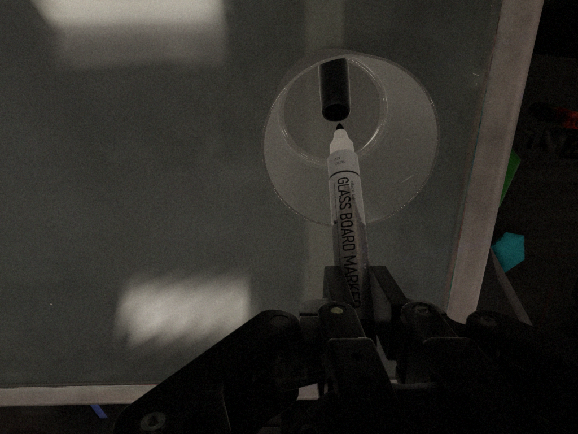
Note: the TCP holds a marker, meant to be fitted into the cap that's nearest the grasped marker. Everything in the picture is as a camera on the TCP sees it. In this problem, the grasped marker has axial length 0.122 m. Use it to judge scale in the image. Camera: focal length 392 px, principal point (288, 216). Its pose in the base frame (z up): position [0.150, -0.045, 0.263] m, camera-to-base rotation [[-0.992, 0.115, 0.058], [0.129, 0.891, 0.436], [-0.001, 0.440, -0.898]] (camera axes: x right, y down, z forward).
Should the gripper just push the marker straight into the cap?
Yes. It's lined up and straight, so guide it straight in.
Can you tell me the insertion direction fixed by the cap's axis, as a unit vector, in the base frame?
[-0.09, -0.58, -0.81]
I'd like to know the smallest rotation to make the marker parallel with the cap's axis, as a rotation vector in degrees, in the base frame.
[-1, 1, -1]
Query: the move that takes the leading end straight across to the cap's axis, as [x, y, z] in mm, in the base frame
[1.5, 0.5, -0.5]
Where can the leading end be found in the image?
(339, 123)
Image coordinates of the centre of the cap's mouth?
(336, 112)
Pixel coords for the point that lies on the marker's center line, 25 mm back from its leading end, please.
(342, 160)
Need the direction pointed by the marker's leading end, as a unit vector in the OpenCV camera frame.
[0.00, -0.87, 0.50]
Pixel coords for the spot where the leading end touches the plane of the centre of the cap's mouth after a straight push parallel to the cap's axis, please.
(338, 111)
